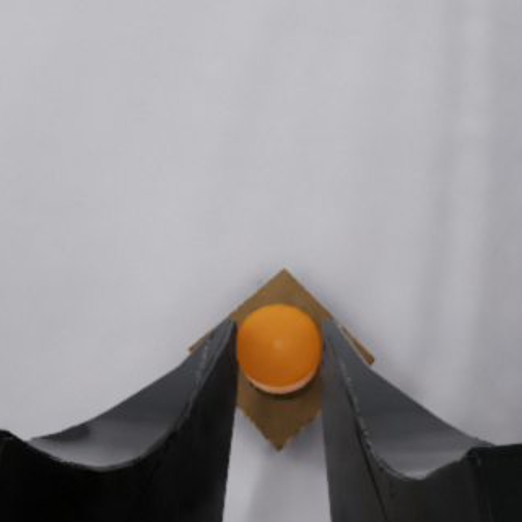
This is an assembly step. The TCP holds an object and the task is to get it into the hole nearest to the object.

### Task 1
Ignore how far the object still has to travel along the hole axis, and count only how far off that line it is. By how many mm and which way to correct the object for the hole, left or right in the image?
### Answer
0.8 mm right
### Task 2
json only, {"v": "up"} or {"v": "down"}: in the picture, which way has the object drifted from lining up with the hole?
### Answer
{"v": "down"}
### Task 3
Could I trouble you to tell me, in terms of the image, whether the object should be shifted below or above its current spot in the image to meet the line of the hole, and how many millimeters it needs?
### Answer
Above, 2.2 mm
